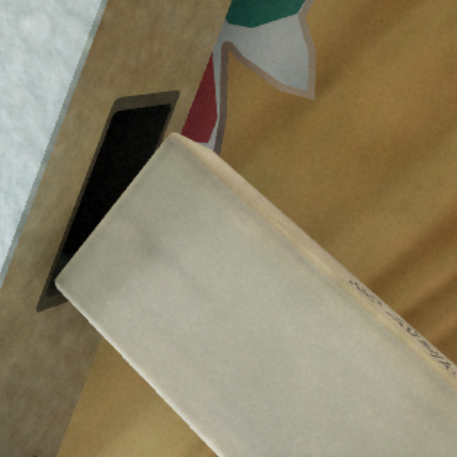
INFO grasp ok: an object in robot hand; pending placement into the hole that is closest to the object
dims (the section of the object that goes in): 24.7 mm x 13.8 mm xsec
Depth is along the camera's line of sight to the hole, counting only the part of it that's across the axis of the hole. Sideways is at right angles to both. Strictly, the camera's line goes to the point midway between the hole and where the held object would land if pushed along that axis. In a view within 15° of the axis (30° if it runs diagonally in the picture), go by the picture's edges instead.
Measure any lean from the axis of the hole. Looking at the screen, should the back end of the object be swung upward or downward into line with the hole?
upward

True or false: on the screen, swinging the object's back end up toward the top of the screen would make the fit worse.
False

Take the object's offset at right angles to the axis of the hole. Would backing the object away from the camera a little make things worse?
No

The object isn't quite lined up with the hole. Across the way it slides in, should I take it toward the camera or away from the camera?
away

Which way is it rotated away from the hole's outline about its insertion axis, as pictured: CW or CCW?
CW

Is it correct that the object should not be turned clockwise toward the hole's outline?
Yes
